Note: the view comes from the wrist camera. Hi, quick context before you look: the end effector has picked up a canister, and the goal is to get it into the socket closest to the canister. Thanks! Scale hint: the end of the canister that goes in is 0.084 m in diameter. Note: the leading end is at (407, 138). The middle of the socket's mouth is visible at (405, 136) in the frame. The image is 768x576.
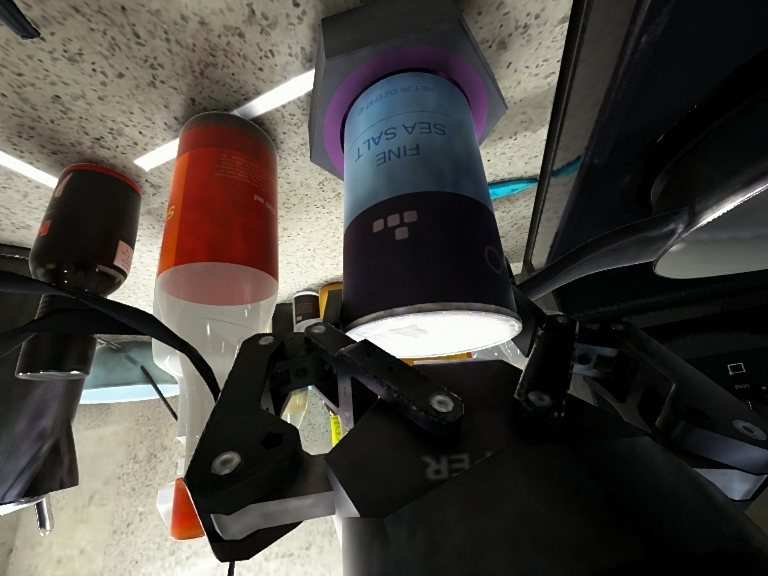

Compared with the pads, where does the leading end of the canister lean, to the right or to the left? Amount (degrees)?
0°
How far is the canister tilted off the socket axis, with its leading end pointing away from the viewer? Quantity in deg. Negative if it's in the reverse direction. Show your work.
If it were straight, the canister would be seen about 43° from end-on
It's seen about 41° from end-on
Its back end leans 43 - 41 = 2° toward the viewer, so its leading end points away from the viewer
=> 2
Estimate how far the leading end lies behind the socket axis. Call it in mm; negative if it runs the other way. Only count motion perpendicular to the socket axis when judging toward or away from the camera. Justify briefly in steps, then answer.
Leading end at (407, 138), socket at (405, 136)
Gap along the axis ≈ 4.1 mm
Pushed straight in, it lands at (406, 133)
Its miss has a component of 2.2 px toward the viewer
Scale that way ≈ 1.21 px/mm
Offset = 2.2 / 1.21 = 1.8 mm
=> -1.8
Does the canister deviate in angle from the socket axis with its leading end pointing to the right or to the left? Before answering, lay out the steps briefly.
Leading end at (407, 138)
50 mm back along its center line: (414, 197)
If it were straight, that would be at (421, 198)
The difference has a component of 7.0 px to the left
At about 1.68 px/mm, that's 7.0 / 1.68 = 4.2 mm
Its back end leans asin(4.2 / 50) = 5° that way, so its leading end points to the right
=> Right
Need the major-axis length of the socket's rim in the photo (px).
136
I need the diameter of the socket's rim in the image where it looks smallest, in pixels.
109
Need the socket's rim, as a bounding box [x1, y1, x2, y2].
[339, 67, 470, 182]
